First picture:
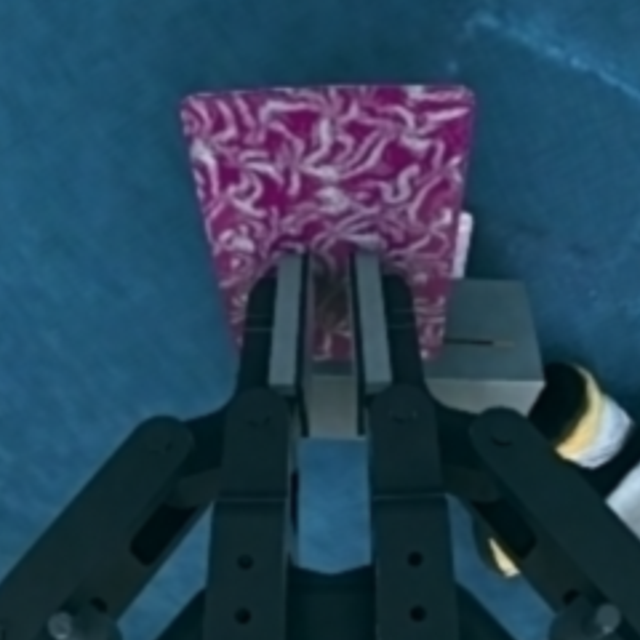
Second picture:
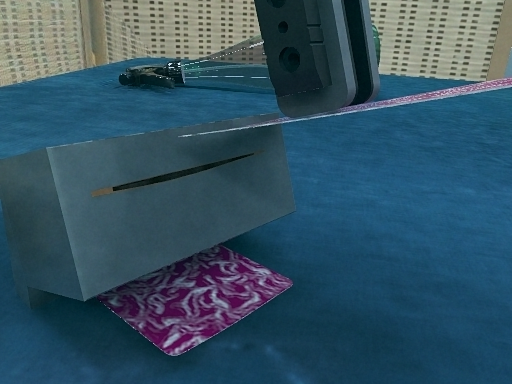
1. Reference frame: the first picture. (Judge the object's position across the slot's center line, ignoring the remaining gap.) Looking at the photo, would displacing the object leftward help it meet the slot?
No
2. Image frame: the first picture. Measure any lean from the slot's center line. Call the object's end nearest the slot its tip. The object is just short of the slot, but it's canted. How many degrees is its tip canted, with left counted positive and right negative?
-4.9°
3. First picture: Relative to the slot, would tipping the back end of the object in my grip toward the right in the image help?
Yes
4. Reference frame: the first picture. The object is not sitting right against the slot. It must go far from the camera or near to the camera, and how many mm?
Far from the camera, by 13.9 mm.
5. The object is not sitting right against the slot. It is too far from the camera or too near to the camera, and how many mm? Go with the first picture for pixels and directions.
Too near to the camera, by 13.9 mm.
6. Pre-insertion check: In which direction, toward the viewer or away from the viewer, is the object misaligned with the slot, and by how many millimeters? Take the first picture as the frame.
Toward the viewer, 13.9 mm
